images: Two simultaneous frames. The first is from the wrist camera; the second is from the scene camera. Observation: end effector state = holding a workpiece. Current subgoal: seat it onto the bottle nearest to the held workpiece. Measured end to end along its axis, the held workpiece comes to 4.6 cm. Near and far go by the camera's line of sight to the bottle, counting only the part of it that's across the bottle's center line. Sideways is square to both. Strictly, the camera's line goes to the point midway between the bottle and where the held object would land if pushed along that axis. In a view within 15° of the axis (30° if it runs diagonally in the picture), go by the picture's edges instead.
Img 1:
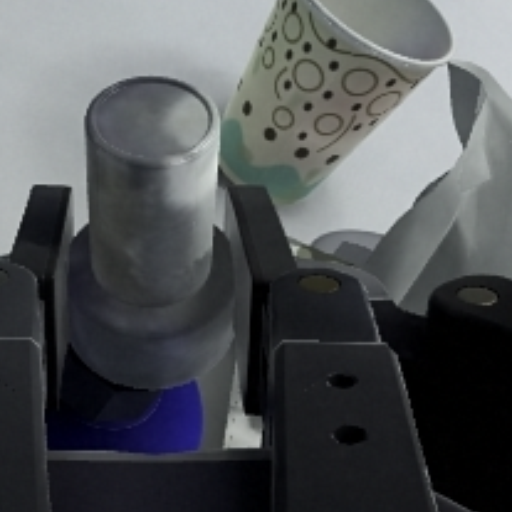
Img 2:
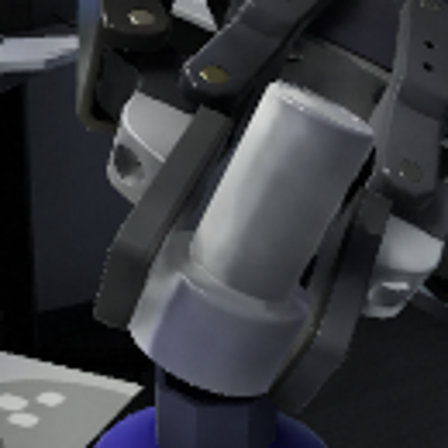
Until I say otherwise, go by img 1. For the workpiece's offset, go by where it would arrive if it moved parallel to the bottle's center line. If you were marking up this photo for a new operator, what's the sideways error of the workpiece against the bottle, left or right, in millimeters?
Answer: Right, 2 mm

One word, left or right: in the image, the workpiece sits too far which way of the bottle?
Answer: right

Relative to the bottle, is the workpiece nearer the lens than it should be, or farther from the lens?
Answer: Farther

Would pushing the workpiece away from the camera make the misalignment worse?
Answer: Yes

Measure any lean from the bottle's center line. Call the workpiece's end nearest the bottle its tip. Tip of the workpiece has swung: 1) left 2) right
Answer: 2

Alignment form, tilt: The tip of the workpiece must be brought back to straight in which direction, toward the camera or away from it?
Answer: The tip must be brought back 11° toward the camera.

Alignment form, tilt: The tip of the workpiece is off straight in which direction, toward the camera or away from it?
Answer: The tip is off straight by 11° away from the camera.

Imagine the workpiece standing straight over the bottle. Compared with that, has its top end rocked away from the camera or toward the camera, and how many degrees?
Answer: Toward the camera, 11 degrees.
